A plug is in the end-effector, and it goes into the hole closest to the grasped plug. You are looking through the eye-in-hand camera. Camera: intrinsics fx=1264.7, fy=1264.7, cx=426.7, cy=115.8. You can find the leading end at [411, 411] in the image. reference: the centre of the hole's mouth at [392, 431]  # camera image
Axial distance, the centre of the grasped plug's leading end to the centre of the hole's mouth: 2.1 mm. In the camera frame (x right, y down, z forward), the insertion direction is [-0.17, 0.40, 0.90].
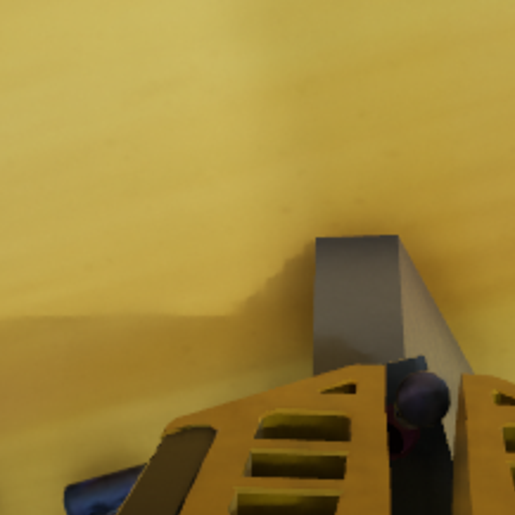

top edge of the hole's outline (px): [392, 409]
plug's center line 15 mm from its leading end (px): [422, 399]
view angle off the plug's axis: 8 degrees
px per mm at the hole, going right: 6.8
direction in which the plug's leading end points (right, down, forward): [-0.11, 0.32, 0.94]
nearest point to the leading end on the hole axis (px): [394, 429]
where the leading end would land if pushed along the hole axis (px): [408, 413]
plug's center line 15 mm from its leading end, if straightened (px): [429, 389]
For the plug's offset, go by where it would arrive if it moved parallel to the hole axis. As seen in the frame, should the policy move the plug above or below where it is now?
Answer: Below
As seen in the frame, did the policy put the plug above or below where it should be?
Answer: Above
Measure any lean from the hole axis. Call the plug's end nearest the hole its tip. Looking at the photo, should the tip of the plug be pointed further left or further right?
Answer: It should be pointed further left.
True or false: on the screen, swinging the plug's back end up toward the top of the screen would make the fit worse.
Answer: False
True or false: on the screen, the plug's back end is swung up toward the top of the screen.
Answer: False
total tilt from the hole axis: 6 degrees
